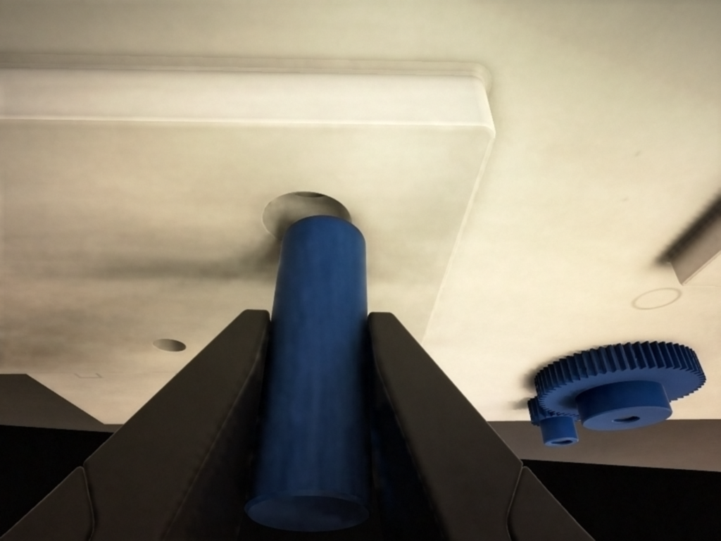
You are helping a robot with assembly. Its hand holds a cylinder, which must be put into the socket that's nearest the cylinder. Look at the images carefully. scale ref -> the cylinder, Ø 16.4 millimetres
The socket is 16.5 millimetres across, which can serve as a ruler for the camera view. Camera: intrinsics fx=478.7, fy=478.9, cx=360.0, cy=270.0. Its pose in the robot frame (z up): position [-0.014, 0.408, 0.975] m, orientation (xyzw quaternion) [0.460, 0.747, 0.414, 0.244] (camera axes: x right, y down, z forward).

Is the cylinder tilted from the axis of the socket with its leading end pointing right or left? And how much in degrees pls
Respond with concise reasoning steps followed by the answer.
Leading end at [324, 245]
30 mm back along its center line: [316, 381]
If it were straight, that would be at [319, 394]
The difference has a component of 4.3 px left
At about 6.32 px/mm, that's 4.3 / 6.32 = 0.7 mm
Its tail end leans asin(0.7 / 30) = 1° that way, so its leading end points right
Answer: 1° right
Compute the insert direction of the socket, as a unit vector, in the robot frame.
[0.00, 0.00, -1.00]
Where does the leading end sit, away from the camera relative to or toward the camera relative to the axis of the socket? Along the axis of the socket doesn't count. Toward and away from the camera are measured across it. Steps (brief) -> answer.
Leading end at [324, 245], socket at [306, 221]
Gap along the axis ≈ 2.7 mm
Pushed straight in, it lands at [324, 233]
Its miss has a component of 11.1 px away from the camera
Scale that way ≈ 3.12 px/mm
Offset = 11.1 / 3.12 = 3.6 mm
Answer: away
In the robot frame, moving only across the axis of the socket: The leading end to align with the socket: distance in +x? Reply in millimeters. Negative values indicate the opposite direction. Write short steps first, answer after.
Move right ≈ -3.5 mm, along [-0.36, 0.93, 0.00]
Move away from the camera ≈ -3.6 mm, along [0.93, 0.36, 0.00]
x: -3.5 × -0.36 + -3.6 × 0.93 = -2.1 mm
Answer: -2.1
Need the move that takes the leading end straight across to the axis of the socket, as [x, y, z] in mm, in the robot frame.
[-2.1, -4.6, 0.0]
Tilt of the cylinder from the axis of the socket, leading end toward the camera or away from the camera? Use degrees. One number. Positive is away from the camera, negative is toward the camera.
10
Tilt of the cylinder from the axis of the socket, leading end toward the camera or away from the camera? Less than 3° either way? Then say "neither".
away
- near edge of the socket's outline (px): [307, 192]
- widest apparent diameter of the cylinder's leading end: 84 px
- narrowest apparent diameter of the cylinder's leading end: 59 px
